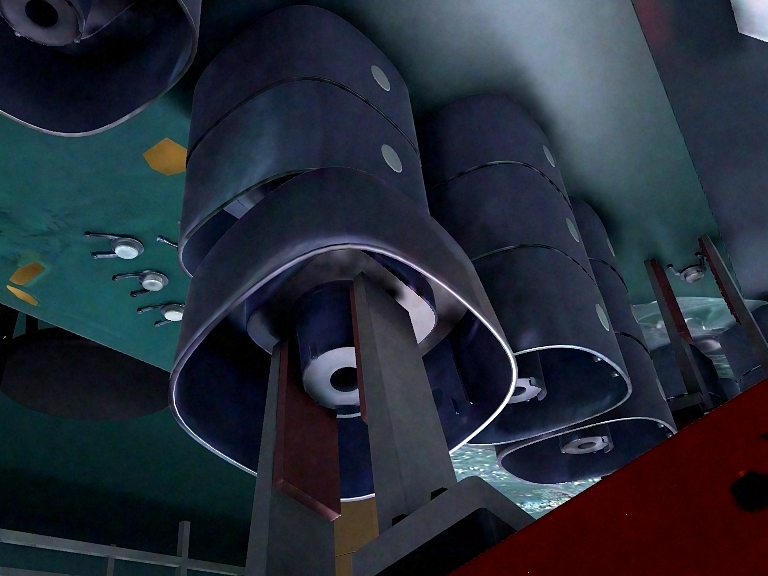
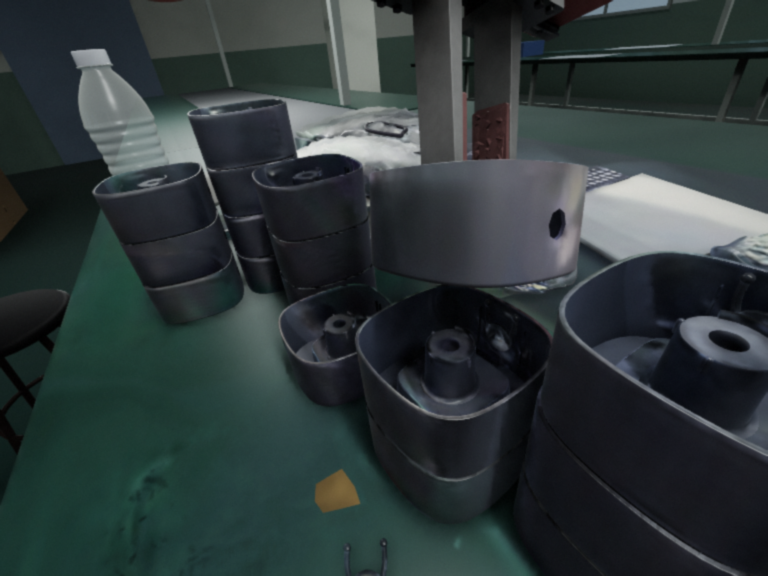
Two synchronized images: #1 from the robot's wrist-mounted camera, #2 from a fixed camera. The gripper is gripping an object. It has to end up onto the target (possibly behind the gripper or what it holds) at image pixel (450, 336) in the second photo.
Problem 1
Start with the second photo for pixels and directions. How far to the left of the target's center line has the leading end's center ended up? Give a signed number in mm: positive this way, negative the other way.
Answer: -7.1

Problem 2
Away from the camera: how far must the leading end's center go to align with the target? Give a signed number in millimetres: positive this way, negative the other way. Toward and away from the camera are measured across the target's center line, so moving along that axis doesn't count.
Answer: -17.8

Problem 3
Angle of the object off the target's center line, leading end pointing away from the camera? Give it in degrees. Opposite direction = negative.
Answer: -21

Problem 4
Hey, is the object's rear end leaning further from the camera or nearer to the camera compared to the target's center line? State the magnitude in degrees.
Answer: Further, 21°
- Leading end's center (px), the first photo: [336, 297]
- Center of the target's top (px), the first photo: [309, 259]
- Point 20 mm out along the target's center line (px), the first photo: [311, 305]
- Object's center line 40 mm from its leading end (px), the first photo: [347, 385]
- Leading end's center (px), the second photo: [468, 266]
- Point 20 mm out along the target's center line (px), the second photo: [451, 302]
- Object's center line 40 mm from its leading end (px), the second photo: [472, 178]
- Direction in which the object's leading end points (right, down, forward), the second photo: [0.01, 0.97, 0.23]
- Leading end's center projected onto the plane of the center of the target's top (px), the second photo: [466, 314]
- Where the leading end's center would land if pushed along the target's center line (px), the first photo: [332, 227]
